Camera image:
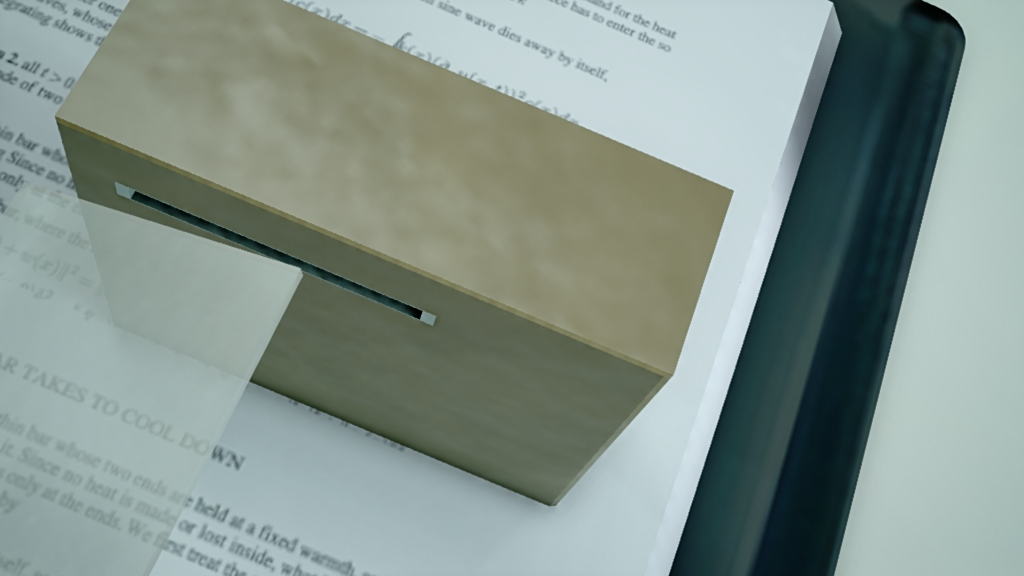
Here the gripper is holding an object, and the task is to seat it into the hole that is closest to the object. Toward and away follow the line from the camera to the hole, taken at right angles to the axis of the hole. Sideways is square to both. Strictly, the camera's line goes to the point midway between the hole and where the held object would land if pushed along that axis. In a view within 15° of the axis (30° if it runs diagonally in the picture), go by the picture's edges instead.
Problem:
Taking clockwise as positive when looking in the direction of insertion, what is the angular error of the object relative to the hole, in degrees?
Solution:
-13°

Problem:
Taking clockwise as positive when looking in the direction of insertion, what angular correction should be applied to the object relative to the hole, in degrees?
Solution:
13°

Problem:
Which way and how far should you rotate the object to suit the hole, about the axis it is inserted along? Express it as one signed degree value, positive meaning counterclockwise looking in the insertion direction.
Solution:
-13°

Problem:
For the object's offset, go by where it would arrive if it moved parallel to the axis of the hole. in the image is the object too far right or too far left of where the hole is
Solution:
too far left

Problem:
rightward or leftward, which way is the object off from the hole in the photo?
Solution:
leftward

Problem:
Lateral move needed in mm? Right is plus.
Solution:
15.5 mm
